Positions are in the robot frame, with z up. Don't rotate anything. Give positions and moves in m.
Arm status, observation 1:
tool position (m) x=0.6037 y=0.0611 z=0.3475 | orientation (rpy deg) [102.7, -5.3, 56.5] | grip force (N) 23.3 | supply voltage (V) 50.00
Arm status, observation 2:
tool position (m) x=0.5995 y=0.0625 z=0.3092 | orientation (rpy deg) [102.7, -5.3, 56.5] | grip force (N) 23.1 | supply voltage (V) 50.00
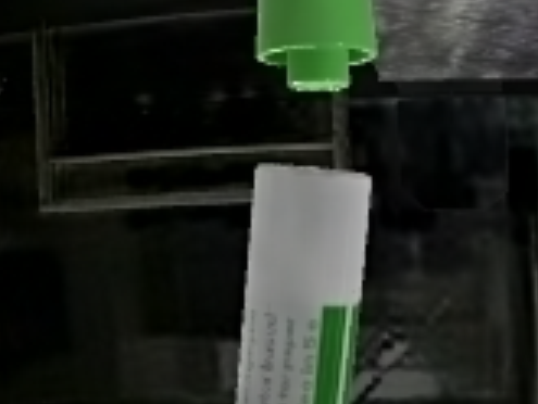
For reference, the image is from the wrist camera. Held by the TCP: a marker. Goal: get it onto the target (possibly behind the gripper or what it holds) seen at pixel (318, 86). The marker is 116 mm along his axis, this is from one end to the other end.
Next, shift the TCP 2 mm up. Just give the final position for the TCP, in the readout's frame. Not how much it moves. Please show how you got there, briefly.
Now at x=0.5995 y=0.0625 z=0.3092
Move by x=0.0000 y=0.0000 z=0.0020
x: 0.5995 + 0.0000 = 0.5995
y: 0.0625 + 0.0000 = 0.0625
z: 0.3092 + 0.0020 = 0.3112
So: x=0.5995 y=0.0625 z=0.3112
